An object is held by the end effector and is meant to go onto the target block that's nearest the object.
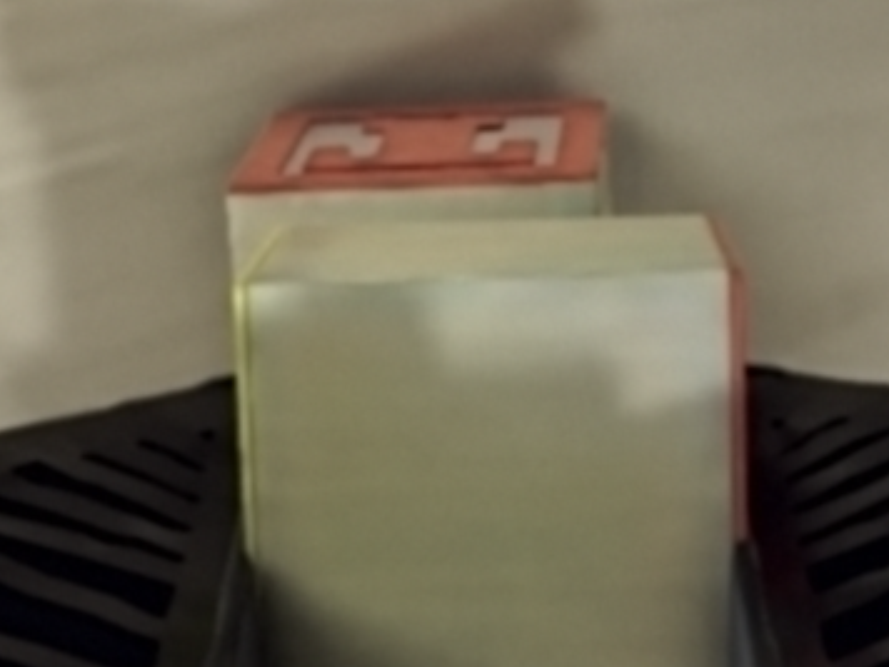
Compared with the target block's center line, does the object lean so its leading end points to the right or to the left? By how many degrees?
1 deg left
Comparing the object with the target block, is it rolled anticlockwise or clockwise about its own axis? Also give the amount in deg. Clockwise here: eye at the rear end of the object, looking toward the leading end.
1 deg clockwise
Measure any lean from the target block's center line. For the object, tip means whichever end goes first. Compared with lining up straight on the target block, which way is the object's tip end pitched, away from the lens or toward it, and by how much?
Away from the lens, 7°
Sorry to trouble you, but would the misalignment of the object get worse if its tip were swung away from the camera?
Yes
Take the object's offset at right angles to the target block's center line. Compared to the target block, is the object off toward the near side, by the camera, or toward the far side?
Toward the near side, 6 mm.
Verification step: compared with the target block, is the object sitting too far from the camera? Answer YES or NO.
NO
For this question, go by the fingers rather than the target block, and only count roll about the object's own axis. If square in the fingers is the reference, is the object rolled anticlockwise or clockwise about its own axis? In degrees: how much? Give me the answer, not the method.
1 deg clockwise
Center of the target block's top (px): (422, 364)
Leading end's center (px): (503, 427)
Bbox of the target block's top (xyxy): [223, 170, 615, 551]
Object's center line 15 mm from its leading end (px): (499, 470)
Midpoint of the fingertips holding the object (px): (497, 372)
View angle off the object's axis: 11 deg
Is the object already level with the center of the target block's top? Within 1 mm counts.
No
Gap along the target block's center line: 29 mm
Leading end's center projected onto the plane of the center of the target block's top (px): (525, 316)
